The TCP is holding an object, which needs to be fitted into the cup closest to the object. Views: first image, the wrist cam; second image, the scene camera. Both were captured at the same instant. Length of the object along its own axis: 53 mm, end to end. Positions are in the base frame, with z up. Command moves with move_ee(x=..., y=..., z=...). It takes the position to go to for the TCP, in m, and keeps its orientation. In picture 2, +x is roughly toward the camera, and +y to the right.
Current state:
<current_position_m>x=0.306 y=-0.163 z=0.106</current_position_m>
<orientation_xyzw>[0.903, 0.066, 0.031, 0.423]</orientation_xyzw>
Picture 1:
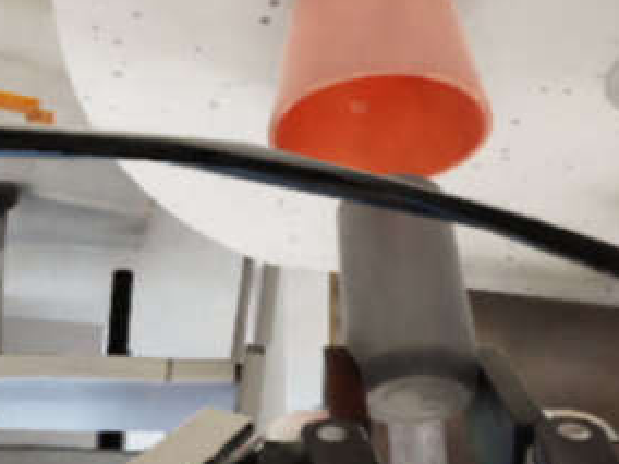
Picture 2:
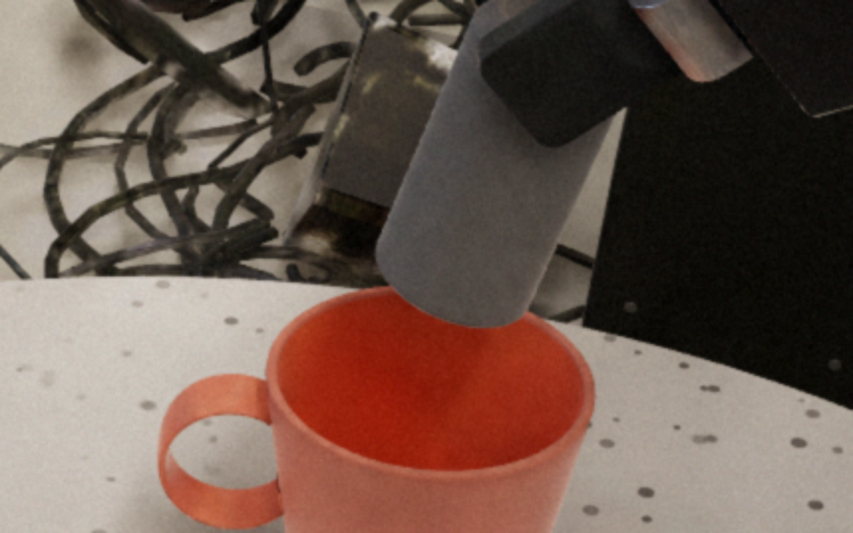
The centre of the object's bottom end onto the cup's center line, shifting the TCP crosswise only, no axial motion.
move_ee(x=0.304, y=-0.164, z=0.106)
